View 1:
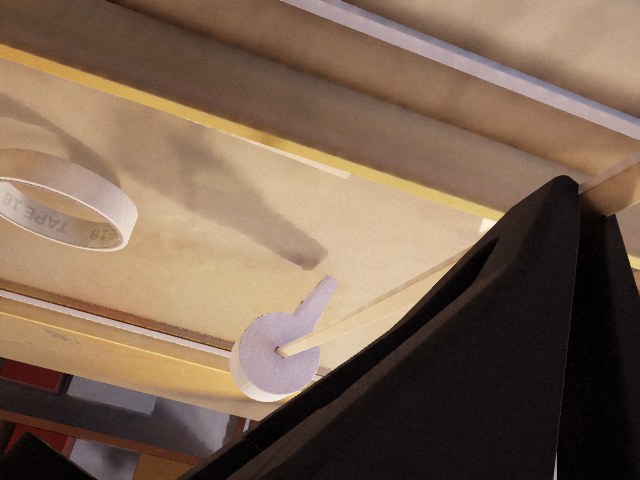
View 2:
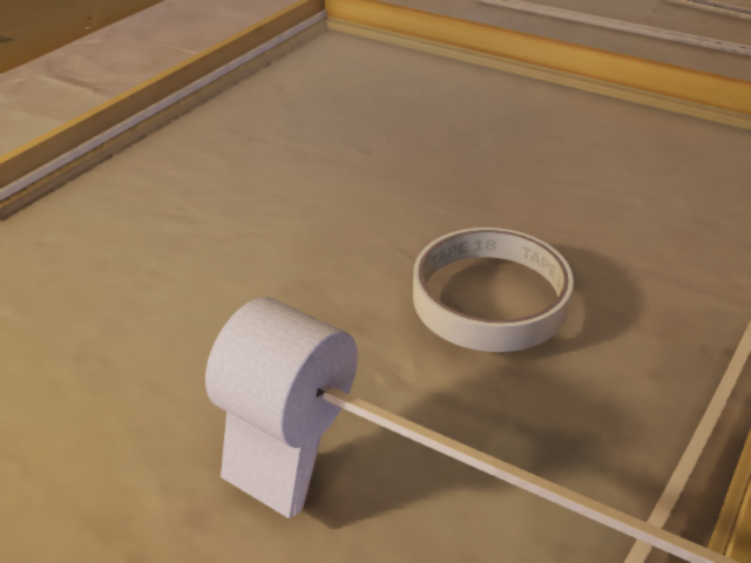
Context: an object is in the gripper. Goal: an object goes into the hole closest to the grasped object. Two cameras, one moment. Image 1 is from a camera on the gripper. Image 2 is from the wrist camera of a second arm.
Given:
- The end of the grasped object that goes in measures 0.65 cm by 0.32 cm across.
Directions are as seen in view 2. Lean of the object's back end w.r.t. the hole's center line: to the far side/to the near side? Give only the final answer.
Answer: Near side

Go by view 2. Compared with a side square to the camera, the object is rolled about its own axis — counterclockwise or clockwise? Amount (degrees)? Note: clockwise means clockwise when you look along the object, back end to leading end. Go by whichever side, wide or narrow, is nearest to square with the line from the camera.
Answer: Unclear from this view: somewhere between 10.0 degrees counterclockwise and 41.0 degrees counterclockwise. I'd look again from closer, or from another side.

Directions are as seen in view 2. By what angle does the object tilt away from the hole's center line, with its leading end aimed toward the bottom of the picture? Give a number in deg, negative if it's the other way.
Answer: 3.0

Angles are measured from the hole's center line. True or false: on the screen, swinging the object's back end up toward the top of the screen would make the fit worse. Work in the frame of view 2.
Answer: True

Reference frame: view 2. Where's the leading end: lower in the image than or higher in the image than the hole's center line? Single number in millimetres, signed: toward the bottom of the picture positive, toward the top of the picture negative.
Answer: -0.1

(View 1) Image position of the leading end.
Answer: (282, 352)

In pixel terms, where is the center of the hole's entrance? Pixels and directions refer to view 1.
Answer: (280, 352)

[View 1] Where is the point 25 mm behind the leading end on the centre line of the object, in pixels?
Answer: (291, 347)

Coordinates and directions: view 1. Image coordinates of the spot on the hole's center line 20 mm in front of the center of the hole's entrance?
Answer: (288, 345)

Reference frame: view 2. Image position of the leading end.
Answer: (328, 393)

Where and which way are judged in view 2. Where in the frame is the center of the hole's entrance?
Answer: (322, 390)

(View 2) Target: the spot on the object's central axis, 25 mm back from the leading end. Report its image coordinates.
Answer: (384, 417)

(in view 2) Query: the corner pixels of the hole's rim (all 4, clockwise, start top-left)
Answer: (317, 388), (328, 382), (326, 392), (315, 398)

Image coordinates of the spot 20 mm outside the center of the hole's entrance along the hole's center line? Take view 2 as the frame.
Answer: (366, 412)

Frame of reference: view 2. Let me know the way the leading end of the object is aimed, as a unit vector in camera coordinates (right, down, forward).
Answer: [-0.83, -0.28, 0.49]

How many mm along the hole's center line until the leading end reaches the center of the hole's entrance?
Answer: 3.1 mm

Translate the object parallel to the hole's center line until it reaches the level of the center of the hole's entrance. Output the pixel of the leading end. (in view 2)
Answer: (321, 390)

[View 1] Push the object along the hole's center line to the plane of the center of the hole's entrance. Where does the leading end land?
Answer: (280, 353)
